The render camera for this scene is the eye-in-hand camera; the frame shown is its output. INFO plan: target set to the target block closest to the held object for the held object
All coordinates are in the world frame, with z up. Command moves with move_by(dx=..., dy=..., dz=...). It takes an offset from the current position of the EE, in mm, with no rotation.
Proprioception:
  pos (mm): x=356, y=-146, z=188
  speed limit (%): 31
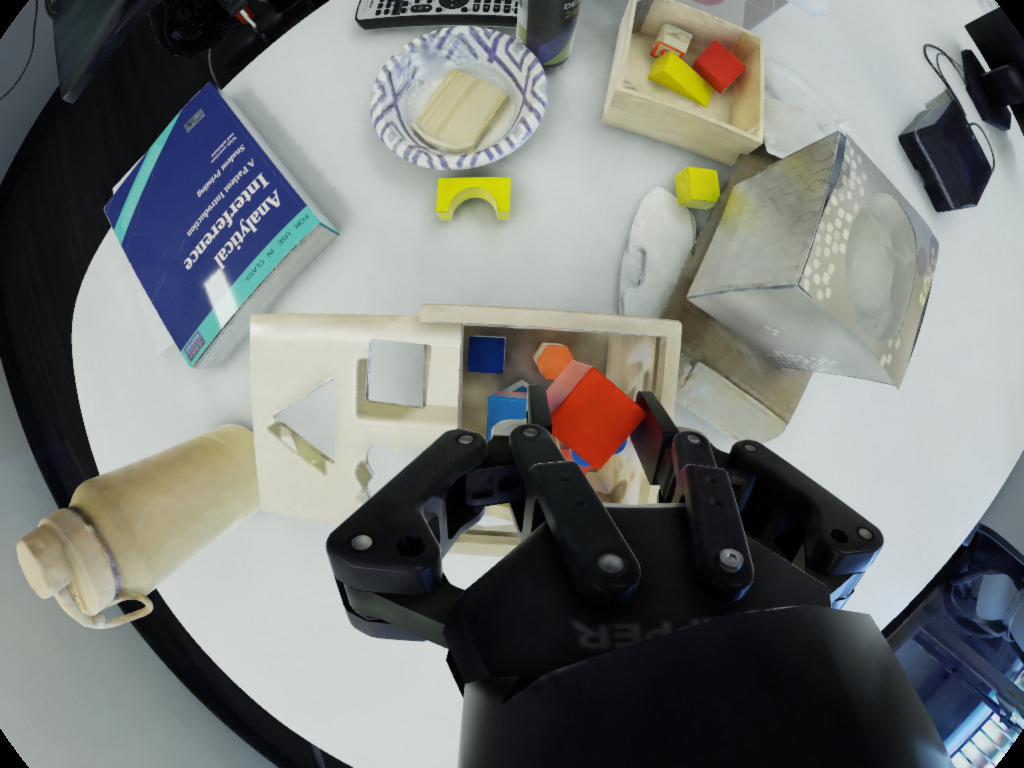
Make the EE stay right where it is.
move_by(dx=0, dy=0, dz=0)
